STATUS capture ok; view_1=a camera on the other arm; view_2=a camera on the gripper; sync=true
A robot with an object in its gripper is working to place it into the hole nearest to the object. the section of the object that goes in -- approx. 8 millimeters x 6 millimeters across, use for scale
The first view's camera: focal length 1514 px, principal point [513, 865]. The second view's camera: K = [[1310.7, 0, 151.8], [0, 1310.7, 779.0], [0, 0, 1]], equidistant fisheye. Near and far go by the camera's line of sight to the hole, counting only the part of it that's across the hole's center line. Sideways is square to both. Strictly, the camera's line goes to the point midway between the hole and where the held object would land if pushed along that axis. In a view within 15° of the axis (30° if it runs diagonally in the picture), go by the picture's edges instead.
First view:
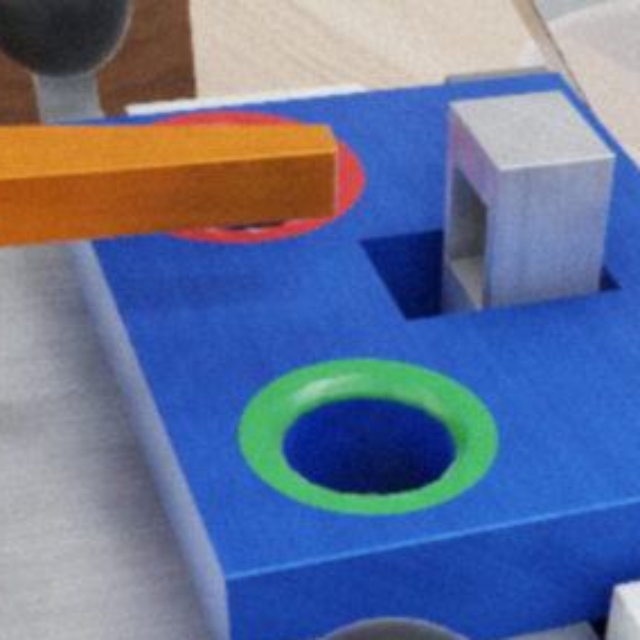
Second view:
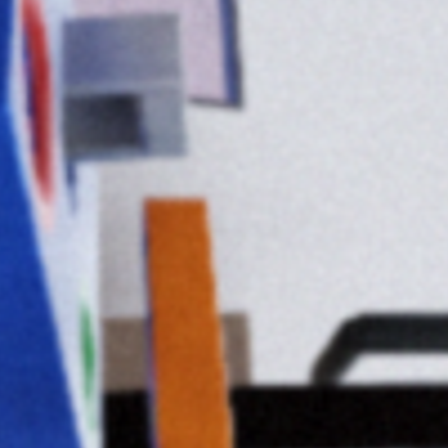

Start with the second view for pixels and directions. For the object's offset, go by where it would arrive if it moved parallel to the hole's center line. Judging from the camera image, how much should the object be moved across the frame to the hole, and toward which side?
9.8 mm toward the left
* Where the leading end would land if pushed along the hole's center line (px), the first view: [474, 154]
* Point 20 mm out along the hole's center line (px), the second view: [97, 233]
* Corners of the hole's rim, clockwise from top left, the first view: [457, 168], [486, 211], [481, 303], [453, 260]
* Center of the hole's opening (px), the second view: [96, 123]
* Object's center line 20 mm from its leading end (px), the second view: [181, 329]

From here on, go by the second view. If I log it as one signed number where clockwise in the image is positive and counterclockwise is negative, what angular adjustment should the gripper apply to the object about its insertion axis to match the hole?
-6°

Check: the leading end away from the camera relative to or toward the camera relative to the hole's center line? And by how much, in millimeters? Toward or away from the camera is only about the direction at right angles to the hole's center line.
Toward, 0.2 mm
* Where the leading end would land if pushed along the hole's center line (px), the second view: [170, 120]
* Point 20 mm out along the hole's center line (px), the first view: [303, 258]
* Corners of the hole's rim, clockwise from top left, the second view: [50, 101], [136, 95], [141, 145], [58, 150]
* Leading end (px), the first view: [333, 170]
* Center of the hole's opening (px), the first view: [469, 236]
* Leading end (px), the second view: [174, 209]
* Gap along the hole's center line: 16.4 mm

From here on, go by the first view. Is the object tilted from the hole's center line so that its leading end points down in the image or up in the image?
Down

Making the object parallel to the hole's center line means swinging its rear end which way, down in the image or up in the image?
Down

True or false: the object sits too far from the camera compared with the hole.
False
